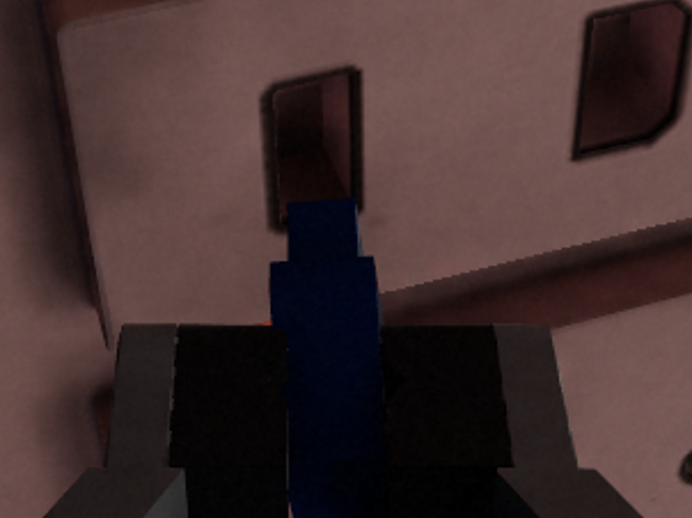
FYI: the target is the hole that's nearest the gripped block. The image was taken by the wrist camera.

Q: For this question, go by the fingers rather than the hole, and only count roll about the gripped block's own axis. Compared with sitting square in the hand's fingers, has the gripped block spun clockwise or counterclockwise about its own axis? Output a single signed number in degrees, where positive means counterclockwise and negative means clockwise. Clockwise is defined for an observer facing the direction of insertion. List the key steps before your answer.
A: Across its leading end, its midline runs from (299, 266) to (365, 260)
Square in the fingers, that would run from (299, 263) to (365, 263)
So it's rolled about 7° counterclockwise
Answer: 7
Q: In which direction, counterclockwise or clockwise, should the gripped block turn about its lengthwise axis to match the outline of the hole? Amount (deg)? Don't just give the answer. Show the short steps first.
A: Across its leading end, its midline runs from (299, 266) to (365, 260)
Matched to the hole, that would run from (299, 264) to (365, 262)
So it's rolled about 6° counterclockwise
Answer: 6° clockwise
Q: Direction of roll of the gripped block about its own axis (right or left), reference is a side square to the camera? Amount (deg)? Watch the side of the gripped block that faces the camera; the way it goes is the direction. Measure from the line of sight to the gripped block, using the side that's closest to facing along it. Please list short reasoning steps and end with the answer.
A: Across its leading end, its midline runs from (299, 266) to (365, 260)
Square to the camera, that would run from (299, 264) to (365, 262)
So it's rolled about 6° left
Answer: 6° left
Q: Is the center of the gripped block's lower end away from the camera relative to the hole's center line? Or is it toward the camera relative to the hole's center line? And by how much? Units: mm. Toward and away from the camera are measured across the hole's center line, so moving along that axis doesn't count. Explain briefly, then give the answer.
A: Leading end at (332, 263), hole at (315, 153)
Gap along the axis ≈ 18.6 mm
Pushed straight in, it lands at (278, 139)
Its miss has a component of 27.8 px toward the camera
Scale that way ≈ 6.61 px/mm
Offset = 27.8 / 6.61 = 4.2 mm
Answer: 4.2 mm toward
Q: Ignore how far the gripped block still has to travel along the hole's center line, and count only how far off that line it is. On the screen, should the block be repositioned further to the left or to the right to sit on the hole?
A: It should be repositioned further to the right.
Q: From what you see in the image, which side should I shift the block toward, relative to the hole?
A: The right
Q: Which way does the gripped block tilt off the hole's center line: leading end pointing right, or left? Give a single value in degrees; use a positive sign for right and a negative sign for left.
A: 16
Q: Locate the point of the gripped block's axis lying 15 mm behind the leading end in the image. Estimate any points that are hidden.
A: (337, 388)
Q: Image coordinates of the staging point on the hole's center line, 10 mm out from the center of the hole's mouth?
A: (345, 216)
